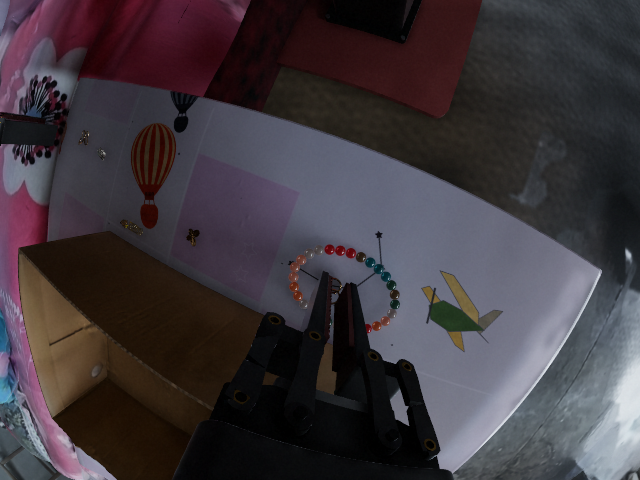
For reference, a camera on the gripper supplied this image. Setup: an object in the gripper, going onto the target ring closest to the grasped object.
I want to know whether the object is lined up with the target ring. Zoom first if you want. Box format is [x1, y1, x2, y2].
[270, 270, 370, 370]
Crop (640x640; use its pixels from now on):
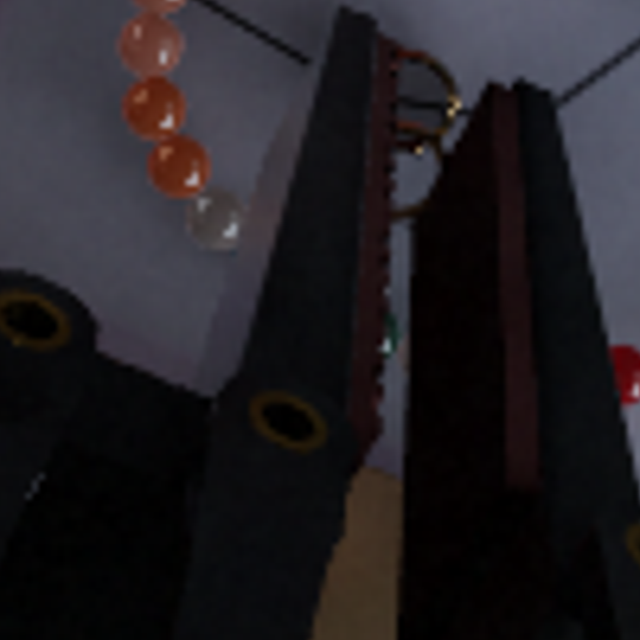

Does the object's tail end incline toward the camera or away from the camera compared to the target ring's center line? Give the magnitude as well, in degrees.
Unclear from this view: probably between 20 degrees toward and 23 degrees away. A closer look or another angle would help.

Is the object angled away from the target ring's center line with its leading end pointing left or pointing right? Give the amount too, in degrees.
Hard to tell from this view: probably between 44 degrees left and 1 degree left. A closer look or another angle would help.

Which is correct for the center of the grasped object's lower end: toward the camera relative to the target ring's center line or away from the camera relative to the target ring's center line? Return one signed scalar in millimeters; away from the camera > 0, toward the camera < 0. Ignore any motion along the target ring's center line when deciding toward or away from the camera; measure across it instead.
+3

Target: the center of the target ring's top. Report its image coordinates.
(405, 106)

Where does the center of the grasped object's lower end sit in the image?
(390, 165)

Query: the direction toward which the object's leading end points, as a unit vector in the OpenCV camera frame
[0.04, -0.29, 0.96]

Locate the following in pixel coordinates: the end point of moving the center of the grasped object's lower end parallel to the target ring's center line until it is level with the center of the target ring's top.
(402, 134)

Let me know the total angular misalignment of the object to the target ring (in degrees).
11 degrees
